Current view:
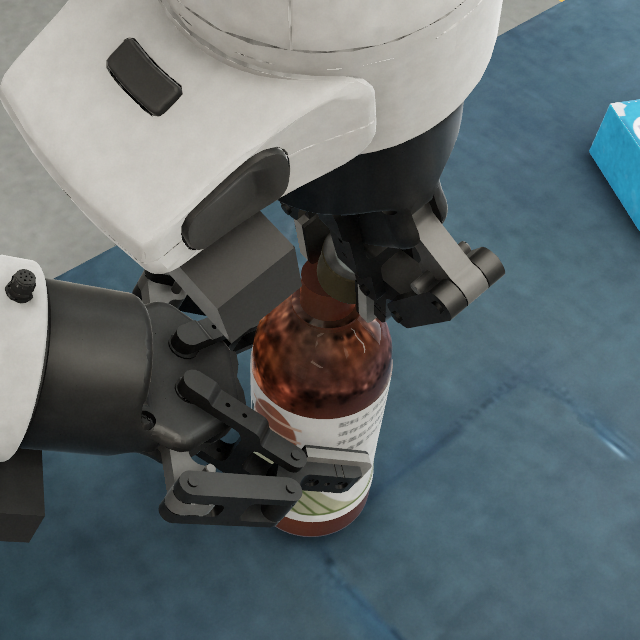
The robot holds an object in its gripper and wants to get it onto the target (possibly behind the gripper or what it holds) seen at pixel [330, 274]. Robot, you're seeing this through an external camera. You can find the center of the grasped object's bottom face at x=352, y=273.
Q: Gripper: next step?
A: Swing the object's rear end 3° left and 10° to the far side, pivoting on its bottom. Move the object 10 mm left and 2 mm to the far side. Then push it straight on.
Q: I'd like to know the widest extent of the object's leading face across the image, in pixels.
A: 72 px
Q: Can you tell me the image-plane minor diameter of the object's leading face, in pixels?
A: 61 px
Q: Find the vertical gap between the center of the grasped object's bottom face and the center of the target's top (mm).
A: 4 mm
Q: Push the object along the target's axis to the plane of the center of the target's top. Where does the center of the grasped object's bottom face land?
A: x=351, y=279
